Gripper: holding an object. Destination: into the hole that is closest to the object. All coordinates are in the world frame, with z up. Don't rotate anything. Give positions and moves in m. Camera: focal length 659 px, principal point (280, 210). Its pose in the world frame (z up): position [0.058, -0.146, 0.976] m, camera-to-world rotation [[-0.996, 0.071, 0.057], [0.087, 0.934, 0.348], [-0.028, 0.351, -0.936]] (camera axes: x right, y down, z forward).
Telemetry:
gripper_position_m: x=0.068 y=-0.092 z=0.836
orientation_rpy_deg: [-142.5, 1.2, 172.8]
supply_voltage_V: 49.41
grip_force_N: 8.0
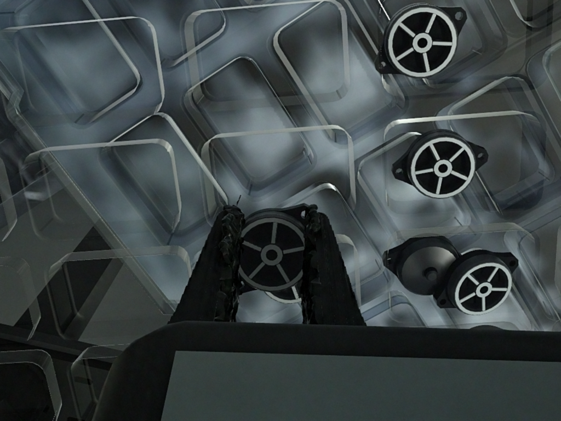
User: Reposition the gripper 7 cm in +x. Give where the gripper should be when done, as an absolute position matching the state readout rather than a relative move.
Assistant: x=0.138 y=-0.092 z=0.836
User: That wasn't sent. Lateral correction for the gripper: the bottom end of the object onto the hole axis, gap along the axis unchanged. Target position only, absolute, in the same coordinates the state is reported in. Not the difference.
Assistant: x=0.067 y=-0.099 z=0.836
